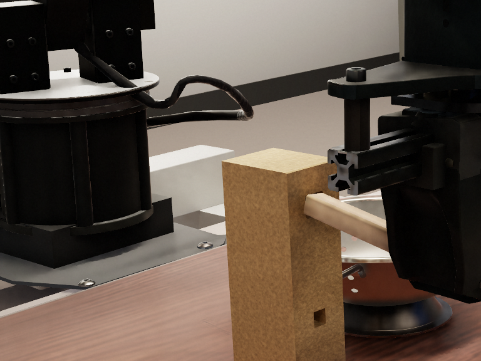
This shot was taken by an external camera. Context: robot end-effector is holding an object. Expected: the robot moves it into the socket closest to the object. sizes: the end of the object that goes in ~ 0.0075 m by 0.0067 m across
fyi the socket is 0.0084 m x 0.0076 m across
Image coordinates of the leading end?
(312, 202)

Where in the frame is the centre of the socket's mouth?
(314, 204)

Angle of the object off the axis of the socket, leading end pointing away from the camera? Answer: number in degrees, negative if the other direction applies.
-3

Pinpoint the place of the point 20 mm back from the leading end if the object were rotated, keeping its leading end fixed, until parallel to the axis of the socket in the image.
(359, 212)

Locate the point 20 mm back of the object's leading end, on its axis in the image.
(358, 222)

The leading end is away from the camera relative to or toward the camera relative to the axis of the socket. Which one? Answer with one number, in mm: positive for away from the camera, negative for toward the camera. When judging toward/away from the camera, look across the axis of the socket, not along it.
-2.2

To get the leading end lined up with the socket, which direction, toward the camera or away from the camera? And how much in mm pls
2.2 mm away

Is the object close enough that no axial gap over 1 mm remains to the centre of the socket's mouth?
yes

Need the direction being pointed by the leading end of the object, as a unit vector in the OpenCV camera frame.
[-0.67, -0.29, 0.69]

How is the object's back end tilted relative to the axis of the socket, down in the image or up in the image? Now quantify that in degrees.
9° down

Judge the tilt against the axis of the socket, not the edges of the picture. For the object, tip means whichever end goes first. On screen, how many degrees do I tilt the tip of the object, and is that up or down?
9°, down

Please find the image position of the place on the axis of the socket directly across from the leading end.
(316, 205)

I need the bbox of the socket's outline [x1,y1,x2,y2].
[304, 190, 324, 219]

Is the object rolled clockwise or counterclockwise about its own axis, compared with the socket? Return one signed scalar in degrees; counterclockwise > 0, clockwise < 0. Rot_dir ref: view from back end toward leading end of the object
-7

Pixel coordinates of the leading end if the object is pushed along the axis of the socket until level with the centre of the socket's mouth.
(310, 202)
